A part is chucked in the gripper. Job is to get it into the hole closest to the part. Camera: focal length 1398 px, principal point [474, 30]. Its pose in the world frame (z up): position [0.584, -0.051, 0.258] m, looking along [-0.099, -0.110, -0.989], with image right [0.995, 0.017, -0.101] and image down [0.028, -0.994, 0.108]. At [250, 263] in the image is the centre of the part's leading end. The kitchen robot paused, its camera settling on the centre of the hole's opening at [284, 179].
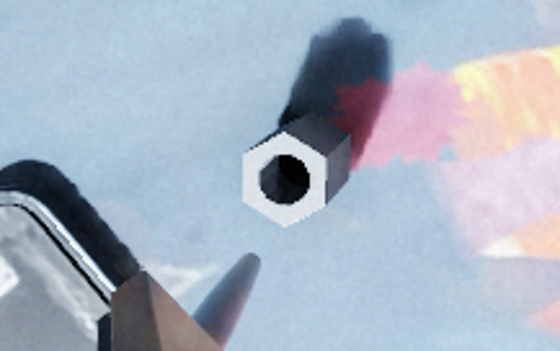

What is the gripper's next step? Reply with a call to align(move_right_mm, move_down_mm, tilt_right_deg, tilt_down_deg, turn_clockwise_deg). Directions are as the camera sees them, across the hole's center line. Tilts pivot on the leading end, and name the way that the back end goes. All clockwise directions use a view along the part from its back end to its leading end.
align(-0.1, -8.4, -7, 3, 0)
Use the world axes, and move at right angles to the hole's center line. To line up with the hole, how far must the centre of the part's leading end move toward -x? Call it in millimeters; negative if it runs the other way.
0
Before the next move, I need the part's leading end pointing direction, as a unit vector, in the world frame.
[-0.12, -0.05, -0.99]
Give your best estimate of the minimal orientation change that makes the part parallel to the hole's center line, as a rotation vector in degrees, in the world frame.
[3, -7, 0]
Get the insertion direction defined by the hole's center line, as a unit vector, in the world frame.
[0.00, 0.00, -1.00]
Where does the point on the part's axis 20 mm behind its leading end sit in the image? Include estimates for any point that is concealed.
[230, 295]
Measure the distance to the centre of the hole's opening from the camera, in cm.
24.7 cm
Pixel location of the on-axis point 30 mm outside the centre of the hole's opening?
[237, 221]
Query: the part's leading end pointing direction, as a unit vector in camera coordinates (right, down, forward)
[-0.02, -0.06, 1.00]
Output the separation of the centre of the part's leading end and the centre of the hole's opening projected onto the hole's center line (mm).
23
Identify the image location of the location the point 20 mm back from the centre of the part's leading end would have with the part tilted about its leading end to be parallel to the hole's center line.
[214, 301]
